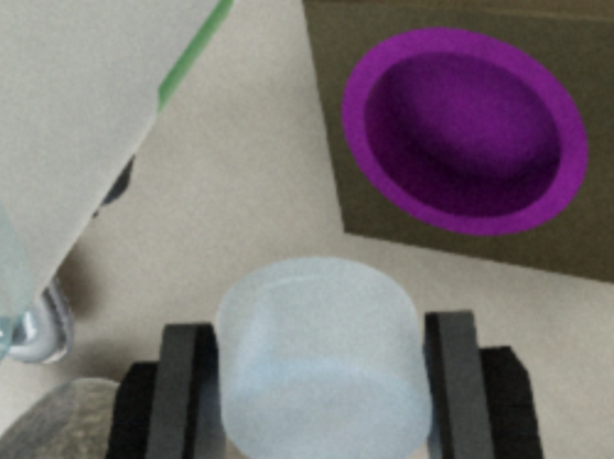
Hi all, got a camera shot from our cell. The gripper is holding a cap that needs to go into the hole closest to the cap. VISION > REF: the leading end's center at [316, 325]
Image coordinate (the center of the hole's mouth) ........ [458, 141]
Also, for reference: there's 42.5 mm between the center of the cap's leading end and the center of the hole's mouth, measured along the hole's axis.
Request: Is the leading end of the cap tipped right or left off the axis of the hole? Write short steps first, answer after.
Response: Leading end at [316, 325]
20 mm back along its center line: [315, 429]
If it were straight, that would be at [260, 420]
The difference has a component of 52.8 px right
At about 6.72 px/mm, that's 52.8 / 6.72 = 7.9 mm
Its rear end leans asin(7.9 / 20) = 23° that way, so its leading end points left
Answer: left
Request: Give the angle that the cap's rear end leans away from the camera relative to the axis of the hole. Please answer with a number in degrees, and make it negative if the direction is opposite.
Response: -9
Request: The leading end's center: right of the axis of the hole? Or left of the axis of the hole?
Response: left
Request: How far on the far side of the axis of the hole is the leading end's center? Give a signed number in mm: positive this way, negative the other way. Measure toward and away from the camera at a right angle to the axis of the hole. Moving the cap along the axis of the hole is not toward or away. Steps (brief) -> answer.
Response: Leading end at [316, 325], hole at [458, 141]
Gap along the axis ≈ 42.5 mm
Pushed straight in, it lands at [414, 159]
Its miss has a component of 37.5 px away from the camera
Scale that way ≈ 4.27 px/mm
Offset = 37.5 / 4.27 = 8.8 mm
Answer: 8.8
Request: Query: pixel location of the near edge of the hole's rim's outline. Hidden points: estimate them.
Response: [503, 65]
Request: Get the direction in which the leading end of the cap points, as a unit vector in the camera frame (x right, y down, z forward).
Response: [0.04, -0.81, 0.59]
